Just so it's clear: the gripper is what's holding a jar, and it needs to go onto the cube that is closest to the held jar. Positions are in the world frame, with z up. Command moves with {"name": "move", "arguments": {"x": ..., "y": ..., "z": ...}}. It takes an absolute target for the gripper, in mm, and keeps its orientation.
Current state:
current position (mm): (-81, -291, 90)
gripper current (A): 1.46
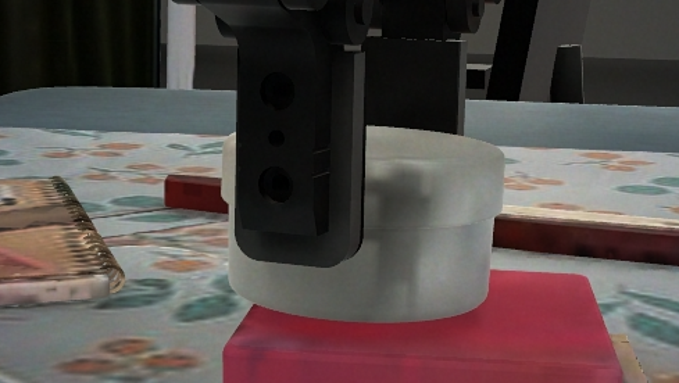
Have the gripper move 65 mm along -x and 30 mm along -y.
{"name": "move", "arguments": {"x": -146, "y": -321, "z": 90}}
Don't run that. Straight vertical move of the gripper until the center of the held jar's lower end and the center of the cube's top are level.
{"name": "move", "arguments": {"x": -81, "y": -291, "z": 87}}
